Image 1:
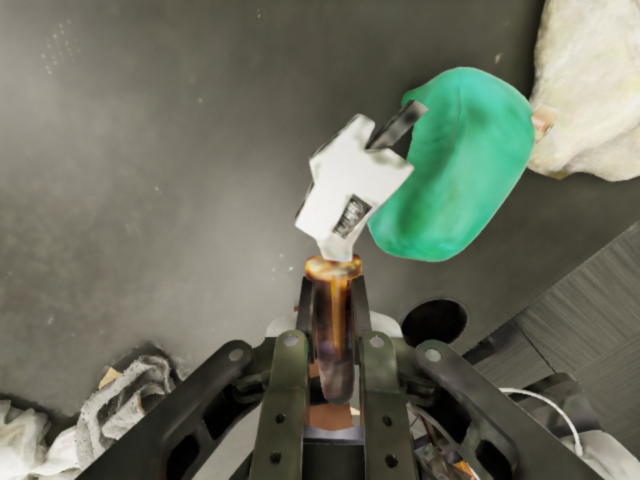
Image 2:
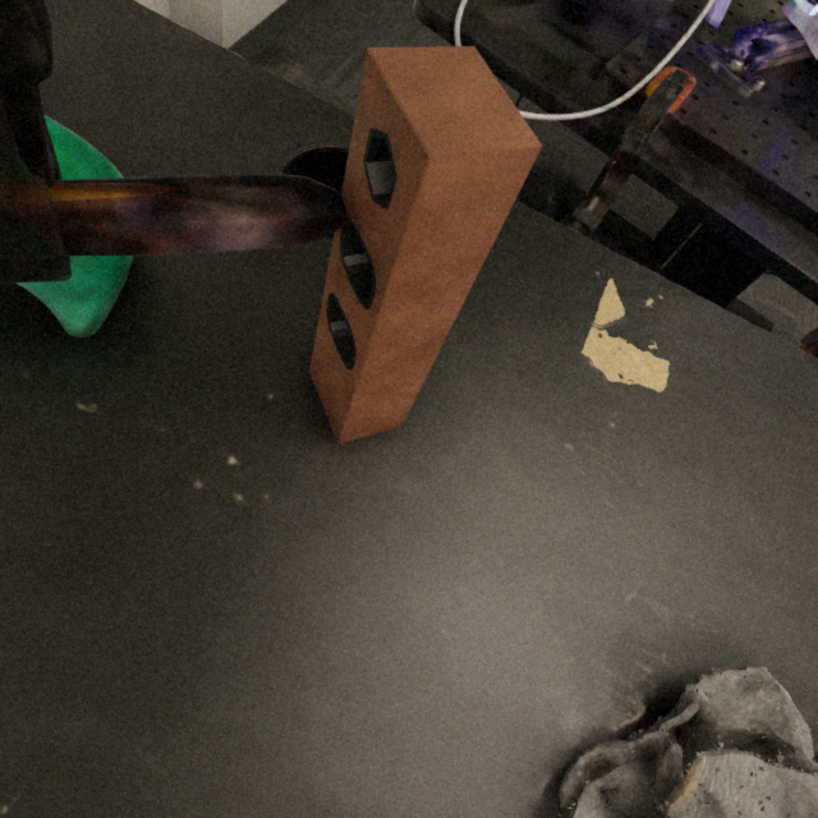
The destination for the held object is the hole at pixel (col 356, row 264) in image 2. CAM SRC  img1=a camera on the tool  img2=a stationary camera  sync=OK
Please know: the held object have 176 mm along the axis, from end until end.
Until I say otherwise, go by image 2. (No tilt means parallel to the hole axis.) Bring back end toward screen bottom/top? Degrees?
Toward screen bottom, 6°
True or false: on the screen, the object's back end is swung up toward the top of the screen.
True
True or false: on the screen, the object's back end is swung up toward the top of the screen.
True
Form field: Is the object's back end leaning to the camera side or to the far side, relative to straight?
The back end leans 3° to the far side.
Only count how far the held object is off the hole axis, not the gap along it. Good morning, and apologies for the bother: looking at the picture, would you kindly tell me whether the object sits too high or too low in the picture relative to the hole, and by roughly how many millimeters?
Too high, by 17 mm
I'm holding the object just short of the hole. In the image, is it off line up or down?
up
